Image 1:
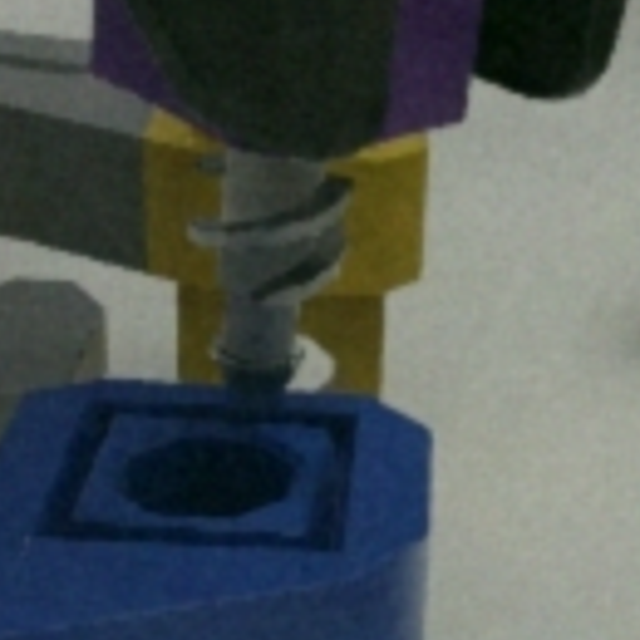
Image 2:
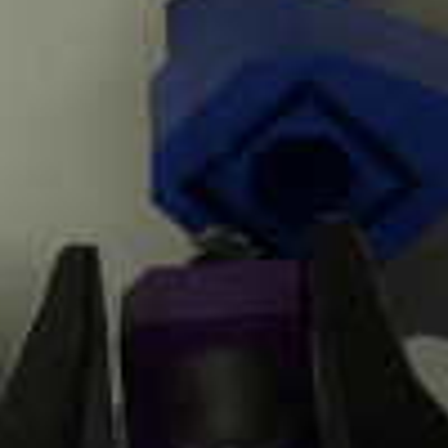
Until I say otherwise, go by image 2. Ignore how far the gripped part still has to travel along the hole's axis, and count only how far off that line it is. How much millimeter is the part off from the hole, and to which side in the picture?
10 mm to the left
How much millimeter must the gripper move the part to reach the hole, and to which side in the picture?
10 mm to the right
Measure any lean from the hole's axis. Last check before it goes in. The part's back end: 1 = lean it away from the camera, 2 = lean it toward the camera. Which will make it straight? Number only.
1
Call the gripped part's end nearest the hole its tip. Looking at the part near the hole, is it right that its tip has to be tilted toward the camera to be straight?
Yes
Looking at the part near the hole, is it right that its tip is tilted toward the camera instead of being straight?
No
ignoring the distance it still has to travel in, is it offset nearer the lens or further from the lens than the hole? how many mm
further from the lens, 5 mm
